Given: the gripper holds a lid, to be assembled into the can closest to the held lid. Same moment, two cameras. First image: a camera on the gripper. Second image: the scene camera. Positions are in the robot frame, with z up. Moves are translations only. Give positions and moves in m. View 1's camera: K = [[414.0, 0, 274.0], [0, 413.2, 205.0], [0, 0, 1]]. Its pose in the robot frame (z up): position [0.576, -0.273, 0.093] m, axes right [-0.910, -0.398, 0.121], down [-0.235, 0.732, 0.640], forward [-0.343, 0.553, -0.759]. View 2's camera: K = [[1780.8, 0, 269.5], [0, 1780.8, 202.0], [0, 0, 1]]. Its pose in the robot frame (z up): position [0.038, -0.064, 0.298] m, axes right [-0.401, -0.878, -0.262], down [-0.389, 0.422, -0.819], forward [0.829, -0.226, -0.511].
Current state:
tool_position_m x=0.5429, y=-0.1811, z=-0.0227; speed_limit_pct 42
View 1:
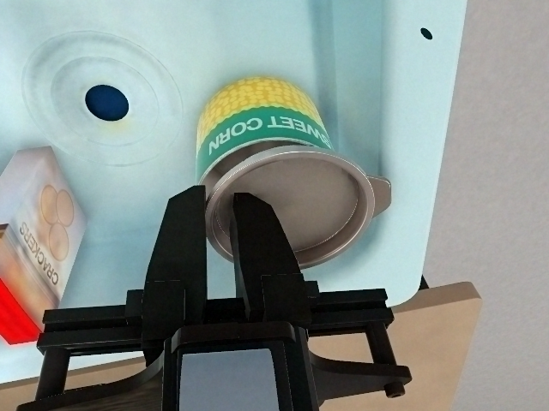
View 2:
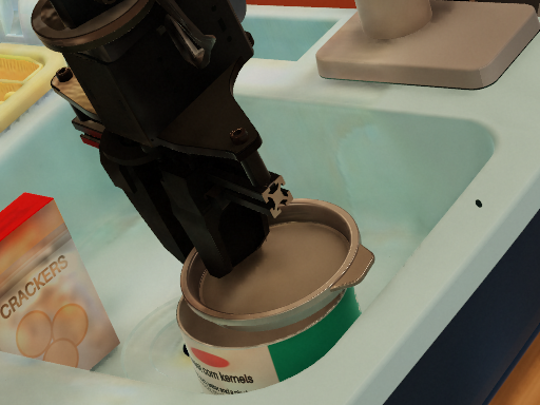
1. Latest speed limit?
42%

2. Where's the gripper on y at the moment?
-0.1811
